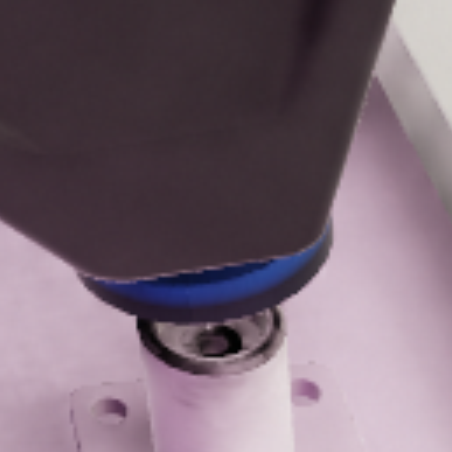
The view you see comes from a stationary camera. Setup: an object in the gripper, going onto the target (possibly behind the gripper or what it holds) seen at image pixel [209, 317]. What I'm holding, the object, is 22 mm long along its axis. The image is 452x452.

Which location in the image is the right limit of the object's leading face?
(334, 227)

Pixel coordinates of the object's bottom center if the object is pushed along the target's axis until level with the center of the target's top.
(205, 322)

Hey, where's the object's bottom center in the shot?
(197, 239)

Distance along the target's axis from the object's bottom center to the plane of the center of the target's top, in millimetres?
7 mm

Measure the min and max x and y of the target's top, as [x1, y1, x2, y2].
[135, 267, 287, 371]
